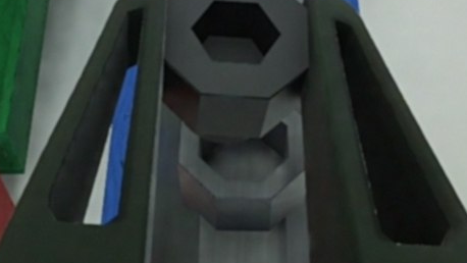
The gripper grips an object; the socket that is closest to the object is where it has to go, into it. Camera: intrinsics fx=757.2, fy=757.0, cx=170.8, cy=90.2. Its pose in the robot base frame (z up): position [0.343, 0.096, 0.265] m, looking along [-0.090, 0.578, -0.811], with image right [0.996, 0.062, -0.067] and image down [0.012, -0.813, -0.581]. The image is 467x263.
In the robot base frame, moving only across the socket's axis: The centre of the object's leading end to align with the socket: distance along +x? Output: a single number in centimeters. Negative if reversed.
0.38

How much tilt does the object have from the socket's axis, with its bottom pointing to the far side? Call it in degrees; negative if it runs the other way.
1

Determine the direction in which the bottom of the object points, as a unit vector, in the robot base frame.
[-0.11, 0.02, -0.99]

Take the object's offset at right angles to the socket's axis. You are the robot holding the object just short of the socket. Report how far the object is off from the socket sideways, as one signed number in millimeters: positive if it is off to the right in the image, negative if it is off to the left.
-3.9 mm

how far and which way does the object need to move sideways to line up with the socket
3.9 mm right

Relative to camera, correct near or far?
Far

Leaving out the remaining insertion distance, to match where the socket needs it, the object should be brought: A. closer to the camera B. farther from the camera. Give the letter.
B

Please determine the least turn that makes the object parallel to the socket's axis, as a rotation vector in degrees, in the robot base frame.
[-1, -6, 0]
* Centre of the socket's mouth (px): [243, 140]
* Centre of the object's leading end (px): [223, 104]
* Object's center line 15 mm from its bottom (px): [231, 54]
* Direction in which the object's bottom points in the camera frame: [-0.04, 0.56, 0.83]

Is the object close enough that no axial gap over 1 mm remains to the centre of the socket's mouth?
No
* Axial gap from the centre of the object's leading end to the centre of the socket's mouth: 1.76 cm
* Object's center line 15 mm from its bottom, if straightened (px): [222, 52]
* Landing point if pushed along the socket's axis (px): [224, 154]
